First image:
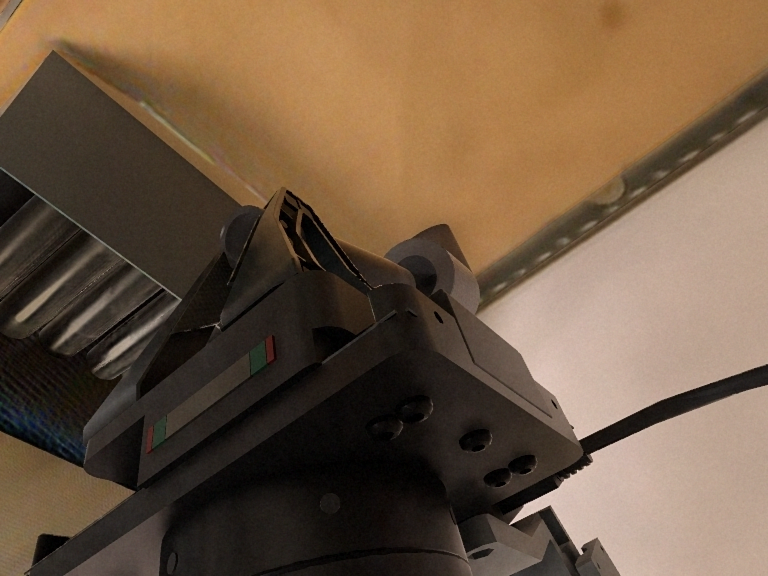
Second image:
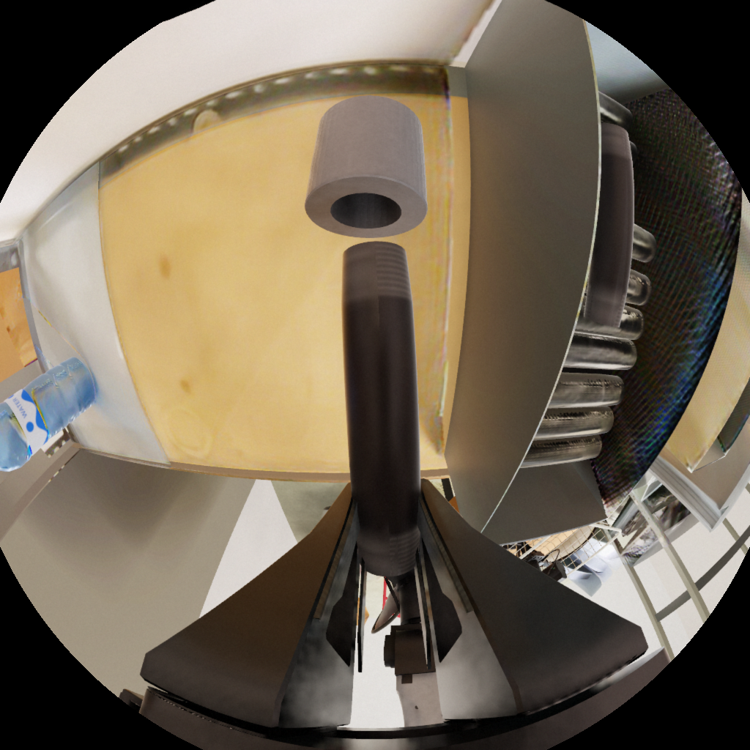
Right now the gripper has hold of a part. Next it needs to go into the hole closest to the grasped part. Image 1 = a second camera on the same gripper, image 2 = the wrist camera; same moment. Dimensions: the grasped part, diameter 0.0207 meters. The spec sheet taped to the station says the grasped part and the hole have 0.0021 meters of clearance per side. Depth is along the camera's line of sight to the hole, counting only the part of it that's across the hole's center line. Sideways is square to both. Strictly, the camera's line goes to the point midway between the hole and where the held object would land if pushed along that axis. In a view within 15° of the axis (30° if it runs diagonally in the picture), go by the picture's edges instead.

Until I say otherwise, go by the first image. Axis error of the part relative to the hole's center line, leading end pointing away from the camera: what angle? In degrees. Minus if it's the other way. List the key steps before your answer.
Leading end at (396, 288)
50 mm back along its center line: (334, 267)
If it were straight, that would be at (340, 258)
The difference has a component of 1.7 px farther from the camera
At about 2.23 px/mm, that's 1.7 / 2.23 = 0.8 mm
Its back end leans asin(0.8 / 50) = 1° that way, so its leading end points closer to the camera
=> -1

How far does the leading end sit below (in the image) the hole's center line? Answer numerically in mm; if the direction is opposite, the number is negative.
7.2

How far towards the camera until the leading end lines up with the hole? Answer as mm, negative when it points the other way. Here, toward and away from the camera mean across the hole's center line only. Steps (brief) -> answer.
The first image: leading end at (396, 288), hole at (412, 279)
The second image: leading end at (374, 255), hole at (365, 212)
Let g be the gap along the axis, d the offset away from the first image's camera, and s the offset downward in the first image
s ≈ 7.2 mm
In the first image it looks 4.4 mm out along the axis: 0.45 g + 0.89 d - 0.03 s = 4.4
In the second image it looks 13.3 mm out along the axis: 0.85 g + 0.44 d - 0.29 s = 13.3
Solving: g = 20.9 mm, d = -5.4 mm
=> -5.4
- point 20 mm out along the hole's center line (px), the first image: (396, 269)
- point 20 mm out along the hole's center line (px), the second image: (363, 262)
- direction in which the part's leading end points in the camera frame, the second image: [-0.05, -1.00, 0.01]
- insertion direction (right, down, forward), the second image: [0.03, -1.00, -0.02]
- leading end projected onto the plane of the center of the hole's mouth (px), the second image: (376, 200)
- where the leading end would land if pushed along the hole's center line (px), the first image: (414, 297)
